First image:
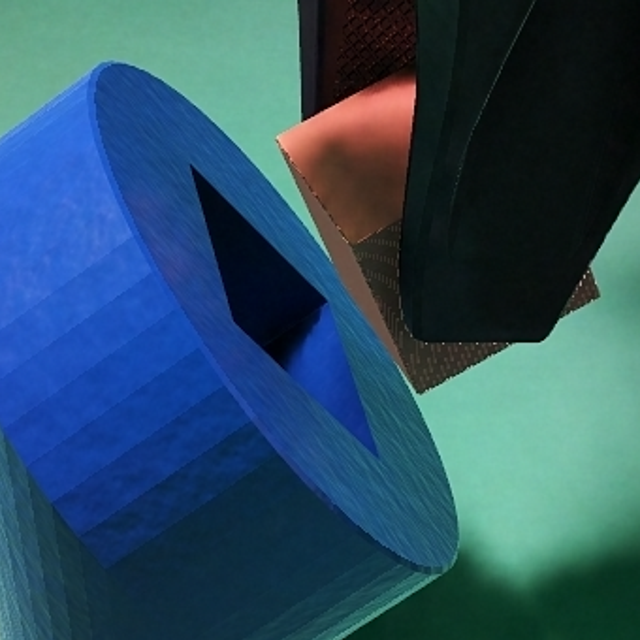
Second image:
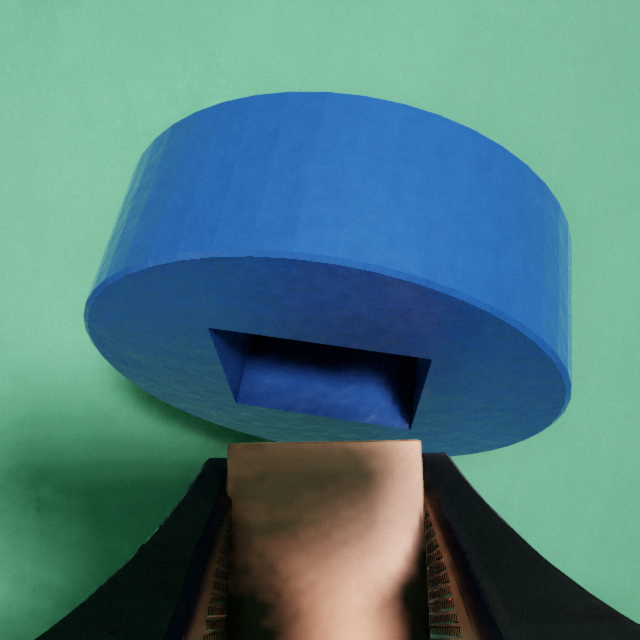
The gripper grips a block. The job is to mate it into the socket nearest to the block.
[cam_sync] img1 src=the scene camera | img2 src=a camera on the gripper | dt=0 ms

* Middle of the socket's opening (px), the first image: (284, 310)
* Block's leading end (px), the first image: (345, 266)
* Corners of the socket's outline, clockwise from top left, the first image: (188, 162), (328, 301), (380, 462), (233, 321)
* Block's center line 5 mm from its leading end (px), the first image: (376, 249)
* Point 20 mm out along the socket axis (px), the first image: (398, 231)
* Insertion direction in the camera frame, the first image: [-0.80, 0.55, 0.26]
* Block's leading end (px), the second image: (326, 443)
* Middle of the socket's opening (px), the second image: (320, 384)
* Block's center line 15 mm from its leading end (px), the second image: (328, 531)
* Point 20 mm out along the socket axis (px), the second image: (301, 492)
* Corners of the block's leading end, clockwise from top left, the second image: (226, 443), (421, 439), (405, 443), (251, 446)
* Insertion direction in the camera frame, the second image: [0.16, -0.88, 0.45]
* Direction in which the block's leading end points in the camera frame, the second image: [-0.02, -0.98, 0.20]
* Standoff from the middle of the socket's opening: 10.3 mm
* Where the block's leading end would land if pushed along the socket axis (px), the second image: (335, 390)
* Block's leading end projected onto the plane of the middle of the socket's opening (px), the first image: (287, 306)
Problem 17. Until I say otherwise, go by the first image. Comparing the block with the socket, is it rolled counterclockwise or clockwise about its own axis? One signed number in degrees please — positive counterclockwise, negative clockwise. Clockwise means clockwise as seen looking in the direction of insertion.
-0.1
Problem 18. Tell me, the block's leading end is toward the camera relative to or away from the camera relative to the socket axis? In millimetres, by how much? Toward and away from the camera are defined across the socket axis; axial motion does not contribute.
3.3 mm away
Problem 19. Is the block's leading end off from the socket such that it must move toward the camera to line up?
Yes
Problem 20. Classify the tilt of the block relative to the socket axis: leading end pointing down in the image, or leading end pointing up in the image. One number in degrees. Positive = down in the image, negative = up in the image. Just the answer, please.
-6.1
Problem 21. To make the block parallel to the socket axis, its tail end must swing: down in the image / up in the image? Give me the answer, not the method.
Up
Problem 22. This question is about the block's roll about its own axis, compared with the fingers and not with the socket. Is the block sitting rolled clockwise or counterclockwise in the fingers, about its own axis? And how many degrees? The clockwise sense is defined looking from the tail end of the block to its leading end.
1.4 degrees counterclockwise
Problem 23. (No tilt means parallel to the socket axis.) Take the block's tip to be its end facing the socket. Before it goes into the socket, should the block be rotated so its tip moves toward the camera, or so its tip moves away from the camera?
It should be rotated so its tip moves away from the camera.
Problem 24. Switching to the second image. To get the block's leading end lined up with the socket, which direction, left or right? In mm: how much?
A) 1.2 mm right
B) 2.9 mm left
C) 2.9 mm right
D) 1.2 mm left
B
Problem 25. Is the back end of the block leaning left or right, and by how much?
Right, 10.9°
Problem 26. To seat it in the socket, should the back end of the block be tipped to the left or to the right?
left
